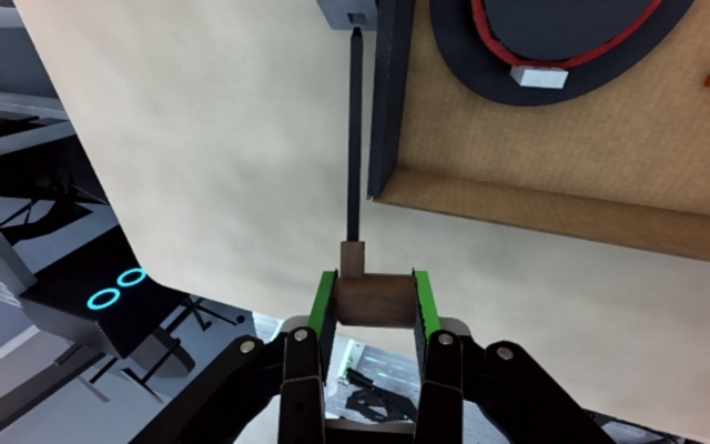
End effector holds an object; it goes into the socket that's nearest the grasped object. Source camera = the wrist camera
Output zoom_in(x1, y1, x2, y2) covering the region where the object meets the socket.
zoom_in(320, 0, 440, 120)
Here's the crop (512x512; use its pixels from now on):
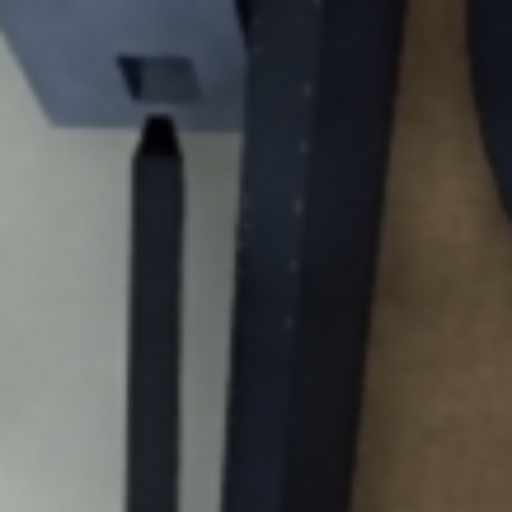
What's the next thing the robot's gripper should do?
Tilt the object's back end 8° left and 6° to the far side, pivoting on its leading end. Twist it 8° counterclockwise, as seen from its back end. Shift the object 3 mm to the far side. Then guide it straight in.
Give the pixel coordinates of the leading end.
(160, 121)
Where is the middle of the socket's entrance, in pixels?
(161, 80)
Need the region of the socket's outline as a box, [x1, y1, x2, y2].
[113, 54, 206, 105]
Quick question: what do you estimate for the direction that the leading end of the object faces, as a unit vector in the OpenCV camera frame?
[0.02, -1.00, 0.01]
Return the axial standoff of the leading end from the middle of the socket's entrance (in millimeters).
6 mm
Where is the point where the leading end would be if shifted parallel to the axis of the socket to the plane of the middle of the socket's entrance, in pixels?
(168, 68)
